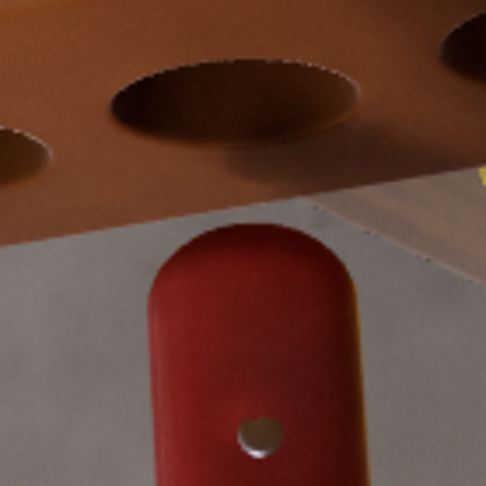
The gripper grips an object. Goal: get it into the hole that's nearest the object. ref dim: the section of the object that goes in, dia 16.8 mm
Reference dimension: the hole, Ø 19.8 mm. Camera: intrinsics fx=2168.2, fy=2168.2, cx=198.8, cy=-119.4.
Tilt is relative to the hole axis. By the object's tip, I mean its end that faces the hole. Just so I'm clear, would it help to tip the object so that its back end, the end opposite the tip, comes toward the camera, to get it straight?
No

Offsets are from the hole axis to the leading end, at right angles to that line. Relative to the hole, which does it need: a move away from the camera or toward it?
toward

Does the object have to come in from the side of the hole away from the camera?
Yes

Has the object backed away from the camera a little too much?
Yes
